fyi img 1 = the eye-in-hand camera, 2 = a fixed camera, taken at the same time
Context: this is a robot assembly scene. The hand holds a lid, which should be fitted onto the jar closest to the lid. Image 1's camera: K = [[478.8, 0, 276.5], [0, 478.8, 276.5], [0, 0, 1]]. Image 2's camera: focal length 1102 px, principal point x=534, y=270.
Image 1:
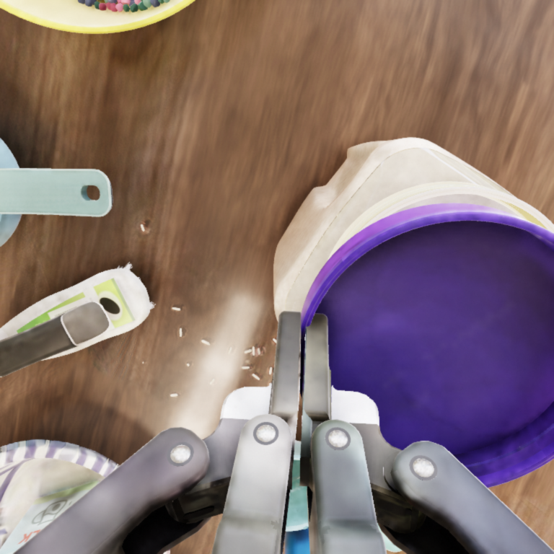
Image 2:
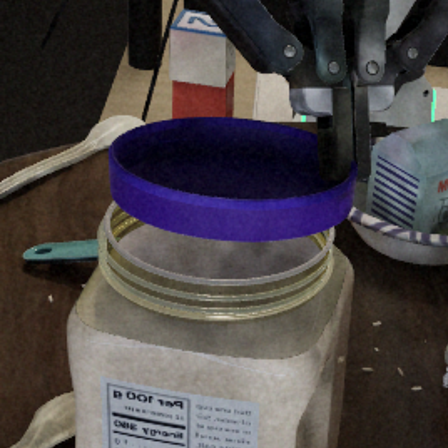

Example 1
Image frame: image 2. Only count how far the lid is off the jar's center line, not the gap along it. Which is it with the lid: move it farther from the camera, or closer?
Move it closer to the camera, 7.4 mm.

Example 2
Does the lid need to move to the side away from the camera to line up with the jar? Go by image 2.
No

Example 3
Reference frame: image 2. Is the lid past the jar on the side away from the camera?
Yes

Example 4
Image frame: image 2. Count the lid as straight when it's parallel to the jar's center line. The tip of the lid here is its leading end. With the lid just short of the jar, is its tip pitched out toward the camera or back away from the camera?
Out toward the camera

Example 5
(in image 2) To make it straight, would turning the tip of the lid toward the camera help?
No

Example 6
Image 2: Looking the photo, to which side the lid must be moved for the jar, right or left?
Left

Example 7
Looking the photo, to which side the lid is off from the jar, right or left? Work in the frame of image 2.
Right
